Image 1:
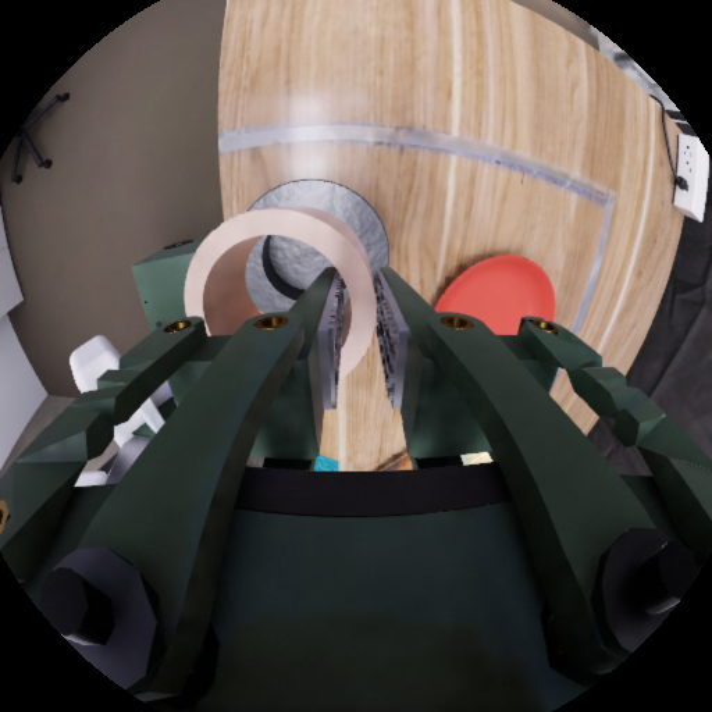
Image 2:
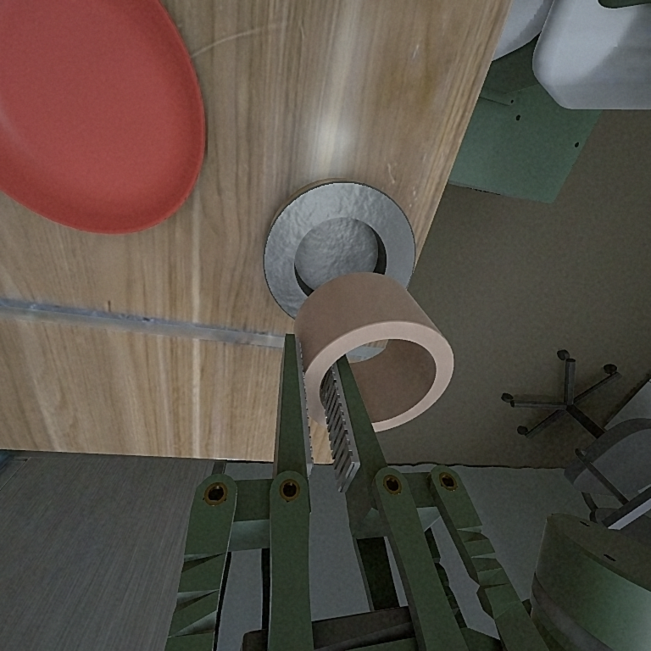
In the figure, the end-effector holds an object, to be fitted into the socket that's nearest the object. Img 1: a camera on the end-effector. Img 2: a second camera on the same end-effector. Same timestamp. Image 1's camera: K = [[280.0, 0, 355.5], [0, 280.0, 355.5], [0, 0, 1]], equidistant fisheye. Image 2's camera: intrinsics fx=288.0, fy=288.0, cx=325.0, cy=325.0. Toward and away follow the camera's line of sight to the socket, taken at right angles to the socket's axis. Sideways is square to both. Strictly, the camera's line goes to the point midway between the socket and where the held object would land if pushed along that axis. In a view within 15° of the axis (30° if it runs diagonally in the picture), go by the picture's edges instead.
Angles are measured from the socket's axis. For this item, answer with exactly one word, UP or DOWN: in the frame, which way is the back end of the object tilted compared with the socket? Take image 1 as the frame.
UP
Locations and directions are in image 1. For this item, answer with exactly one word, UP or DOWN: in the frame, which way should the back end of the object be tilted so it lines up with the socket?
DOWN
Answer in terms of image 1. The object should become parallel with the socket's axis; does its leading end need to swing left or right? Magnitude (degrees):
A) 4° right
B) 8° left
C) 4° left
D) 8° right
C
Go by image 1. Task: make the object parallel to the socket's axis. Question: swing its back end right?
Yes
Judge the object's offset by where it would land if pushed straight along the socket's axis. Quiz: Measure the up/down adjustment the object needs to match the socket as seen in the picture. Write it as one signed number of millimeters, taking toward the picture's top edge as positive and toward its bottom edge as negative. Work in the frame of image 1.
-12.6 mm
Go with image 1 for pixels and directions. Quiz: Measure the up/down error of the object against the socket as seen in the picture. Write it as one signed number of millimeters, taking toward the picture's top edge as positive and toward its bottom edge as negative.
+12.6 mm
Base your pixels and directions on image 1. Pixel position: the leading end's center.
(297, 279)
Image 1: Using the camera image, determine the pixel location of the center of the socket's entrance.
(309, 259)
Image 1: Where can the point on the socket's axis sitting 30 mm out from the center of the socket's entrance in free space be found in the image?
(306, 269)
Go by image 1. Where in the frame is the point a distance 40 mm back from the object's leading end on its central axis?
(278, 305)
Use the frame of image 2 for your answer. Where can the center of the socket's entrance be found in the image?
(341, 266)
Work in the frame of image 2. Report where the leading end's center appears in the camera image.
(355, 328)
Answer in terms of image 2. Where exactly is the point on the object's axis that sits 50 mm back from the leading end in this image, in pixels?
(378, 386)
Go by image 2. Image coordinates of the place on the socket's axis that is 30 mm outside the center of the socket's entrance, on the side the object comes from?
(346, 278)
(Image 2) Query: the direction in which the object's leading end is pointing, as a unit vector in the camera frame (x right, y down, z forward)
[-0.15, -0.57, 0.81]
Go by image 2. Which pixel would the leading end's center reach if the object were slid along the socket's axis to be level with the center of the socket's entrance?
(337, 279)
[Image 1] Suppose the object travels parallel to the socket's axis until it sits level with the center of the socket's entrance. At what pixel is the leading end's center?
(309, 244)
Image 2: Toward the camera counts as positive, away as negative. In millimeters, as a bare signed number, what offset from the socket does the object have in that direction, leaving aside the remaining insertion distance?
-10.2
